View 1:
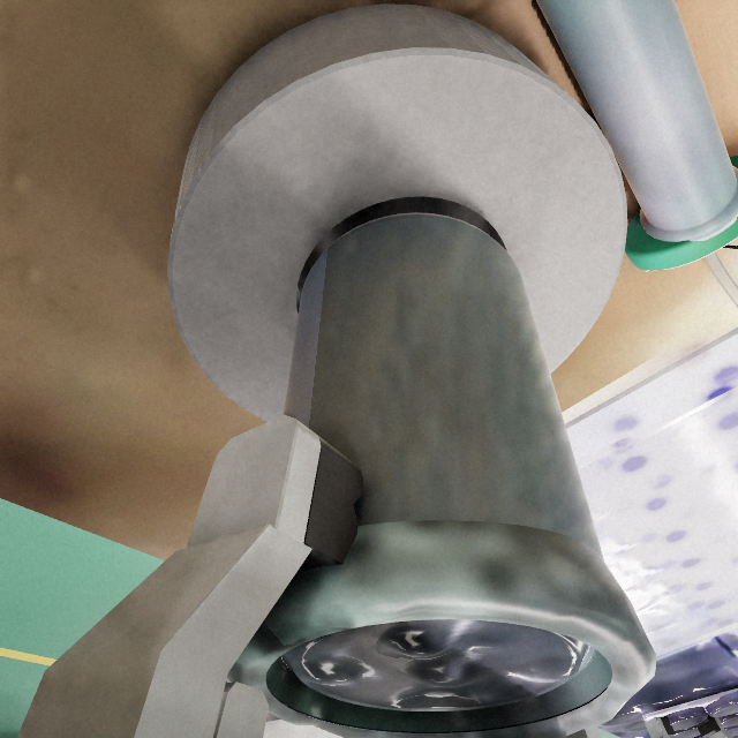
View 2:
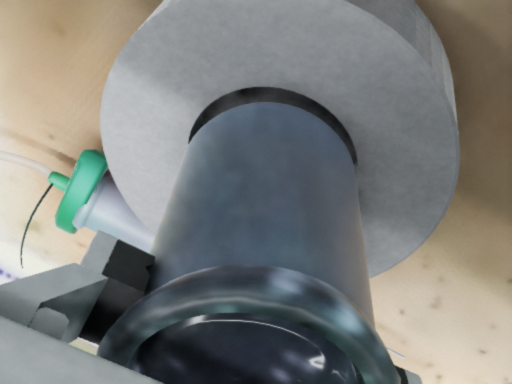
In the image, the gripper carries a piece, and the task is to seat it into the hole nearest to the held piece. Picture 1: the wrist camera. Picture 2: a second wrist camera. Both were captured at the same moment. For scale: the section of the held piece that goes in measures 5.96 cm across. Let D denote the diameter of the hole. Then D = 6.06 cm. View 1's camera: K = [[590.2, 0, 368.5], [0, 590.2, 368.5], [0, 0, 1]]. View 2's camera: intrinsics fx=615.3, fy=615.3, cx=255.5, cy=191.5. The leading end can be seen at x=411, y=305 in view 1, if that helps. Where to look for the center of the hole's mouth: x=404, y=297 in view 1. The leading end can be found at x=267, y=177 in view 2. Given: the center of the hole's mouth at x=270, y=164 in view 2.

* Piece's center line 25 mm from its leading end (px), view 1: x=415, y=370
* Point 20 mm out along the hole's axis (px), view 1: x=419, y=343
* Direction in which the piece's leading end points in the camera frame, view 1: [0.01, -0.71, 0.71]
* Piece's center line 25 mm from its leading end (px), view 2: x=263, y=218
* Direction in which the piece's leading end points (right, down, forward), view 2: [0.07, -0.53, 0.84]
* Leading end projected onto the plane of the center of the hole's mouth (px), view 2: x=270, y=168
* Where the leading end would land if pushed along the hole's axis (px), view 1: x=407, y=292
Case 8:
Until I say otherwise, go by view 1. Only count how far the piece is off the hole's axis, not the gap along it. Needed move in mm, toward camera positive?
-1.3 mm
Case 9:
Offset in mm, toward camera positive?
1.3 mm
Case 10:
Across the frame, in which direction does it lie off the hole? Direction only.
right
